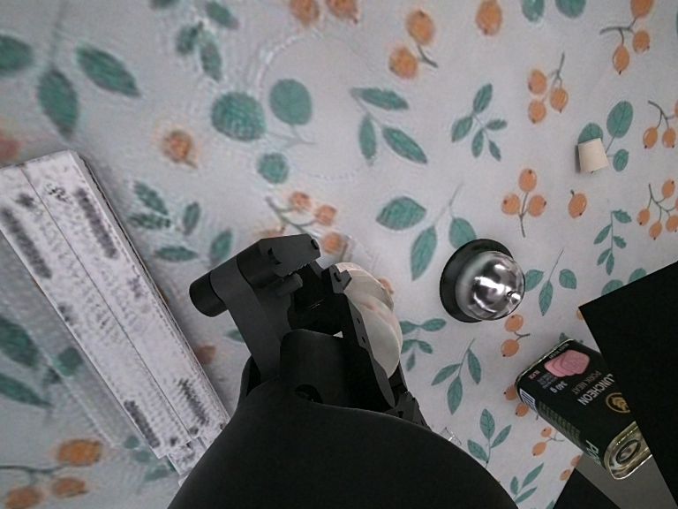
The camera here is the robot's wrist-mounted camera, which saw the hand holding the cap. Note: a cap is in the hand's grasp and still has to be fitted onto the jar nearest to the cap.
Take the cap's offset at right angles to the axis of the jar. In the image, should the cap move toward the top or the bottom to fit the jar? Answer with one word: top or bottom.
bottom

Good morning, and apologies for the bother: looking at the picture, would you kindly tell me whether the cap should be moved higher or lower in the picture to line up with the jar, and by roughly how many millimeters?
Lower, by 2.9 mm

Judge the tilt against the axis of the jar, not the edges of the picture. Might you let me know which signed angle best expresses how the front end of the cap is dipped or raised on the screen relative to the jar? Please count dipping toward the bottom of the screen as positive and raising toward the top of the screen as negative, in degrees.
-6.4°

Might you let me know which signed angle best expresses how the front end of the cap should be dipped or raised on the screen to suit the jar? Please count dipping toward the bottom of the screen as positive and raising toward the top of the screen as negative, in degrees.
+6.4°

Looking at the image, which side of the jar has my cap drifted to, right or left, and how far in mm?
Left, 15.6 mm

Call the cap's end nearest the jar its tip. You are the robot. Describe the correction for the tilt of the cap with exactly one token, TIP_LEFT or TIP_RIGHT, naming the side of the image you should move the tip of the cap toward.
TIP_LEFT

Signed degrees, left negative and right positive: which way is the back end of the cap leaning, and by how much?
-32.0°
